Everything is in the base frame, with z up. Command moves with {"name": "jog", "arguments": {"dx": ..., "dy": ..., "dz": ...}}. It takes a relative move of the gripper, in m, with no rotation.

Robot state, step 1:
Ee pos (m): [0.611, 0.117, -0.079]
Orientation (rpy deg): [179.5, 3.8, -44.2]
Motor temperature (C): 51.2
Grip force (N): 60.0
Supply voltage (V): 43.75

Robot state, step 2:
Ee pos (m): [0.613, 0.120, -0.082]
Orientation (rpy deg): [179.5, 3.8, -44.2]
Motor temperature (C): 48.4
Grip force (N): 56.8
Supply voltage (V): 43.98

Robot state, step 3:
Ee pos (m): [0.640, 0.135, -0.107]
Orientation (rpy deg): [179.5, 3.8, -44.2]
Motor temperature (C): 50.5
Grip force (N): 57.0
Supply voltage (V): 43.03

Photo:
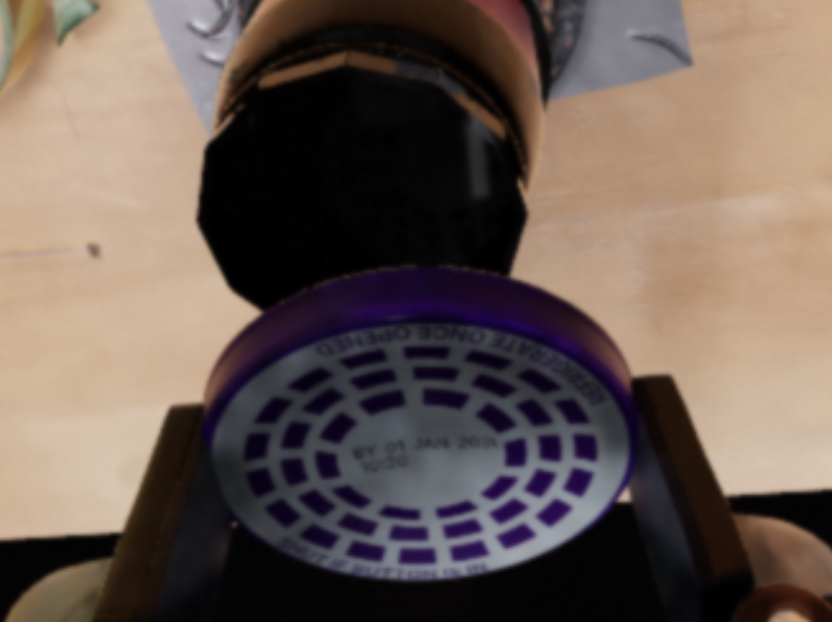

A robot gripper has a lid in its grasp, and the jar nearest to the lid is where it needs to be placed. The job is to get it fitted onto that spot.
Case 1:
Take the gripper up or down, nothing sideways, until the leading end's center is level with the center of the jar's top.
{"name": "jog", "arguments": {"dx": 0.000, "dy": 0.000, "dz": -0.031}}
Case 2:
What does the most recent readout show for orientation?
[179.5, 3.8, -44.2]
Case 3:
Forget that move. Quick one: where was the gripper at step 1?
[0.611, 0.117, -0.079]
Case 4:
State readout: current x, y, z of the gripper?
[0.640, 0.135, -0.107]
